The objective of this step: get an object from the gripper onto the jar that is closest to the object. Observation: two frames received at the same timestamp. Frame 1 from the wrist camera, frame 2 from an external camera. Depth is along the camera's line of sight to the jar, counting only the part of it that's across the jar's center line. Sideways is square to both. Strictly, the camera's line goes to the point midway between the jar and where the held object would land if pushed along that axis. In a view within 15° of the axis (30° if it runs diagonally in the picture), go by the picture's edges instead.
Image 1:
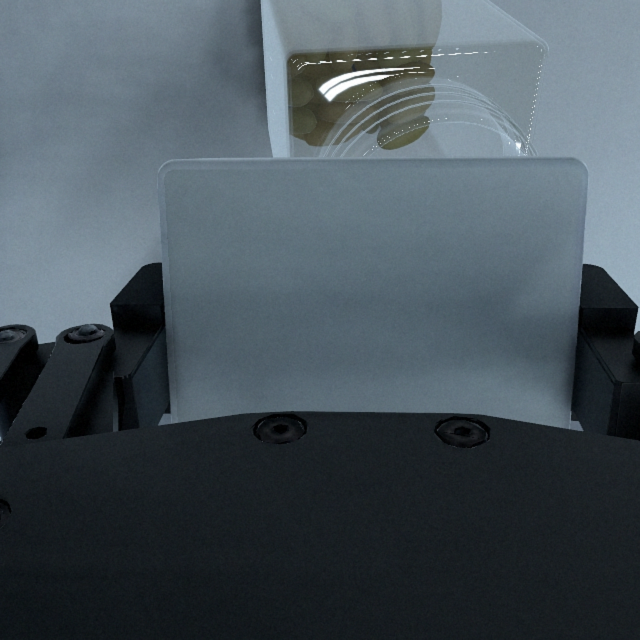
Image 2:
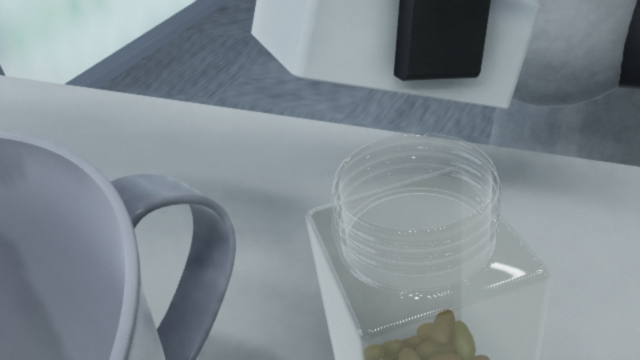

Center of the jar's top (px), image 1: (438, 224)
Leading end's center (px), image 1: (368, 325)
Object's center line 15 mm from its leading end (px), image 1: (367, 347)
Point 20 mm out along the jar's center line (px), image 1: (466, 277)
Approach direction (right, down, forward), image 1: [-0.12, -0.59, 0.80]
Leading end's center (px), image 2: (368, 67)
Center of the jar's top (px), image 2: (413, 177)
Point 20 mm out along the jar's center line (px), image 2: (410, 116)
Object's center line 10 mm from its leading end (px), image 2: (377, 31)
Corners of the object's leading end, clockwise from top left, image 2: (249, 32), (417, 61), (512, 110), (293, 77)
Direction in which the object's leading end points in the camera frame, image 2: [-0.20, 0.92, 0.34]
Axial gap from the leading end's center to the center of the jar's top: 0.026 m
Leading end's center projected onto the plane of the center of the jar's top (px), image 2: (376, 146)
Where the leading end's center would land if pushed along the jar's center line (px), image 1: (345, 247)
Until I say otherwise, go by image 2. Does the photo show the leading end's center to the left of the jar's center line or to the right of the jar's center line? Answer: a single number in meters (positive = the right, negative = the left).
-0.010
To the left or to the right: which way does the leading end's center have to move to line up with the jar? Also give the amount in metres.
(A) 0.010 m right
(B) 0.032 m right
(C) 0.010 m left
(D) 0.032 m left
A
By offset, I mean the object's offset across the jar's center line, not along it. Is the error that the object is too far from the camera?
Yes
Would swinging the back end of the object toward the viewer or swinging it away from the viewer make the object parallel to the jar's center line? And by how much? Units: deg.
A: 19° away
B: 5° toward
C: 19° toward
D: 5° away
C
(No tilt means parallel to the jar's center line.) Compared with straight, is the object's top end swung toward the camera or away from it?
The top end is swung away from the camera.
